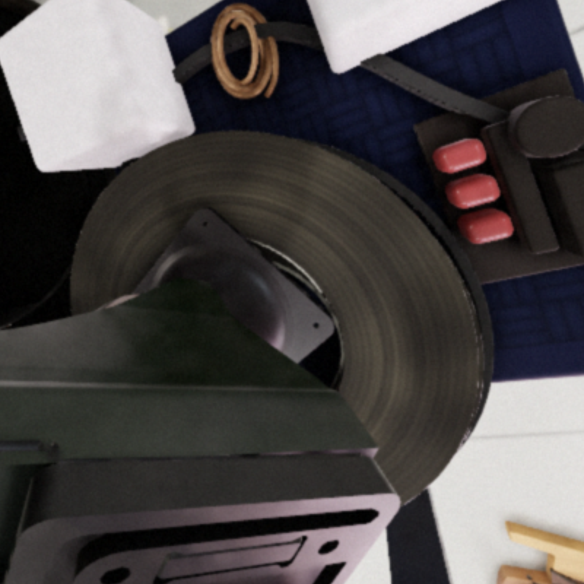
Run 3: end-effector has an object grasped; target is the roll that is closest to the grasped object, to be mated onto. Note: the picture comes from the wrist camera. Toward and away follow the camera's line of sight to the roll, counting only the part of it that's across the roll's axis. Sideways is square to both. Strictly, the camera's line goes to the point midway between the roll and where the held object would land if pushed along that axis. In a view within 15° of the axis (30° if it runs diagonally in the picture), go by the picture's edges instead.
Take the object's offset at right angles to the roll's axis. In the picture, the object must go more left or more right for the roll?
More right
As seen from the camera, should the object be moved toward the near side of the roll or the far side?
far
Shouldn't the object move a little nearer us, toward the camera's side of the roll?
No
